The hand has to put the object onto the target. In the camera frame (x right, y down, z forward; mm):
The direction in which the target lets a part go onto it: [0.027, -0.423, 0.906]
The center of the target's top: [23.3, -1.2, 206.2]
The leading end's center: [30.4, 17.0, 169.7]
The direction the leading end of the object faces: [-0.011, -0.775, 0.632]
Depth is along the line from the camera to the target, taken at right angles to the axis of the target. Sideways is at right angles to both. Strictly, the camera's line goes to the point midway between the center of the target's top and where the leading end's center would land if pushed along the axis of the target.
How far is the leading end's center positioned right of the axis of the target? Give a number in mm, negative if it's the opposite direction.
+7.6
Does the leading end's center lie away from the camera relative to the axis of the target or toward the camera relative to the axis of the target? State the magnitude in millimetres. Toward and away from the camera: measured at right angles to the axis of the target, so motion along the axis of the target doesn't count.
3.0 mm away
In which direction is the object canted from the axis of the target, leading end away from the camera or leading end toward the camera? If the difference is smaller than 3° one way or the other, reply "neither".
toward
